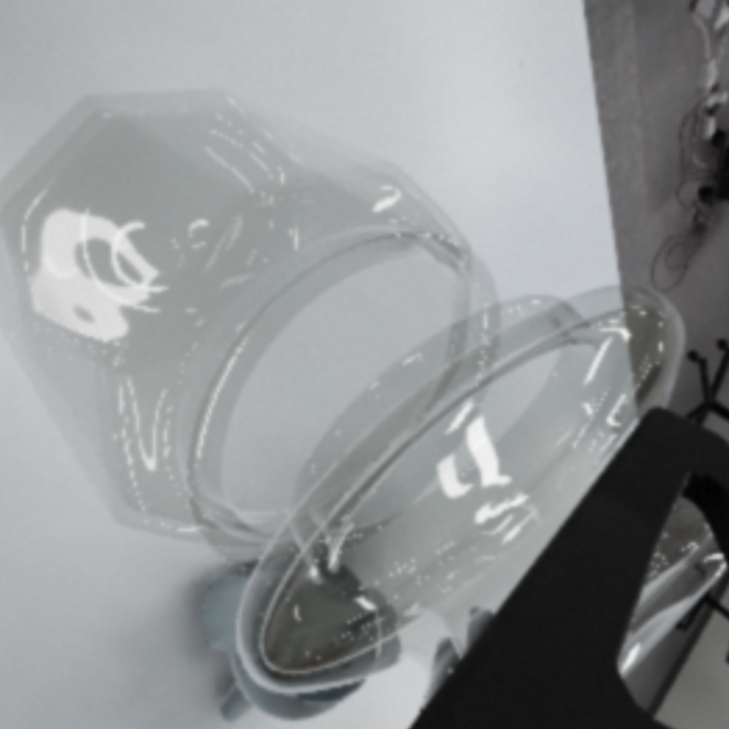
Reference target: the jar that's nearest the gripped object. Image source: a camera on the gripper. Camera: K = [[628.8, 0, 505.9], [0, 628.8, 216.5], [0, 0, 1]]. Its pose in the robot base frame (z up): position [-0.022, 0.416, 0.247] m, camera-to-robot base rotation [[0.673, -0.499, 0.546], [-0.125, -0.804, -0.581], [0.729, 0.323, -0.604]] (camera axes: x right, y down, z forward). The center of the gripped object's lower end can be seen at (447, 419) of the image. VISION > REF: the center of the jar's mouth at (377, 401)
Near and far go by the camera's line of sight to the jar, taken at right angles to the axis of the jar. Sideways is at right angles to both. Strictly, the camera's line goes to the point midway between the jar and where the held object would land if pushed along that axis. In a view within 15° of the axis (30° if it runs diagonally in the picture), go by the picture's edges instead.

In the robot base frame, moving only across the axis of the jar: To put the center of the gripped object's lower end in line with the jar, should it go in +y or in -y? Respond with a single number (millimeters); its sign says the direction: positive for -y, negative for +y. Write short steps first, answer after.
Move down in the image ≈ 6.7 mm, along [-0.94, -0.34, 0.00]
Move away from the camera ≈ 24.0 mm, along [0.34, -0.94, 0.00]
y: 6.7 × -0.34 + 24.0 × -0.94 = -24.8 mm
Answer: 24.8
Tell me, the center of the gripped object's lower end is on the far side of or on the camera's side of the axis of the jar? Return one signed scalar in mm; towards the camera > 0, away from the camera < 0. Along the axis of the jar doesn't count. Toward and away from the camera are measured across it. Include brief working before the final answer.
Leading end at (447, 419), jar at (377, 401)
Gap along the axis ≈ 36.5 mm
Pushed straight in, it lands at (346, 341)
Its miss has a component of 61.4 px towards the camera
Scale that way ≈ 2.56 px/mm
Offset = 61.4 / 2.56 = 24.0 mm
Answer: 24.0
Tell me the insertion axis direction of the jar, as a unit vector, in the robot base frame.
[0.00, 0.00, -1.00]
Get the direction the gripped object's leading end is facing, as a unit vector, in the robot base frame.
[0.17, 0.25, -0.95]
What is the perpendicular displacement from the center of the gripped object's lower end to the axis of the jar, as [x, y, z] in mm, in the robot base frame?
[1.8, -24.9, 0.0]
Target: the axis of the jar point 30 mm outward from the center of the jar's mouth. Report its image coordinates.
(453, 464)
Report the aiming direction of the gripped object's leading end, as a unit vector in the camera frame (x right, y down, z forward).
[-0.61, -0.59, 0.53]
